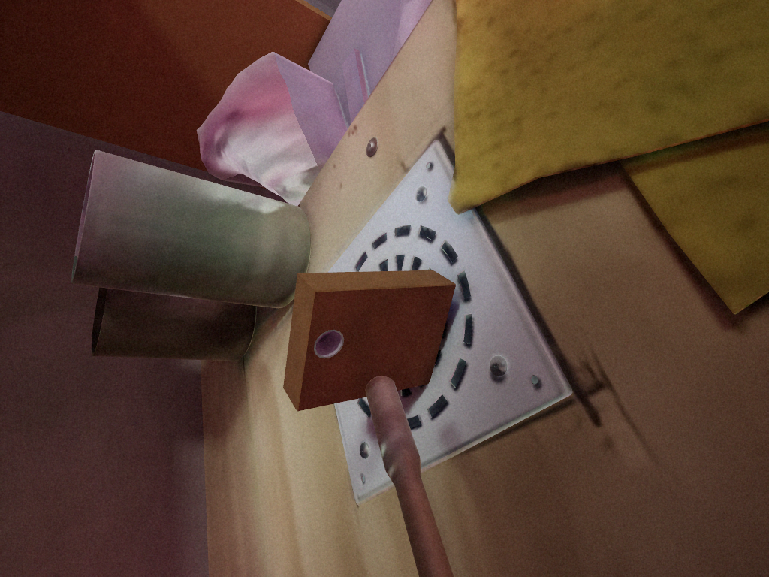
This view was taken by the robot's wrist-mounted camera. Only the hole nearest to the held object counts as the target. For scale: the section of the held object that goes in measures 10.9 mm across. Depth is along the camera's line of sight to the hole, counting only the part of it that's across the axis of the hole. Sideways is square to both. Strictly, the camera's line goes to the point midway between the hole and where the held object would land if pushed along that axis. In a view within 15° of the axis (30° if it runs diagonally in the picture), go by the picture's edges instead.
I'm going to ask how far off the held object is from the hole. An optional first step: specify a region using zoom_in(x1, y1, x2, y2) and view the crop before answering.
zoom_in(310, 290, 520, 500)
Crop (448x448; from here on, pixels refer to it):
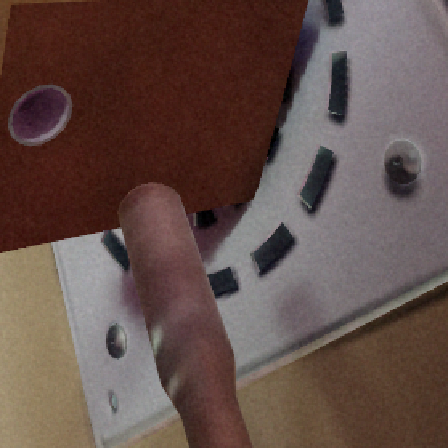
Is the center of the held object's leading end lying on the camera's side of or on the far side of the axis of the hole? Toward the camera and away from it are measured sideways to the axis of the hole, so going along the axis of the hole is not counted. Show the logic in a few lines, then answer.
Leading end at [148, 204], hole at [40, 115]
Gap along the axis ≈ 28.9 mm
Pushed straight in, it lands at [73, 120]
Its miss has a component of 25.0 px away from the camera
Scale that way ≈ 3.9 px/mm
Offset = 25.0 / 3.9 = 6.4 mm
=> Far side
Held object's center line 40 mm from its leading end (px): [209, 408]
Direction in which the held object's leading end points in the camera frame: [-0.21, -0.50, 0.84]
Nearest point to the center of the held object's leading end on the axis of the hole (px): [113, 201]
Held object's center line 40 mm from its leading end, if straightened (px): [295, 369]
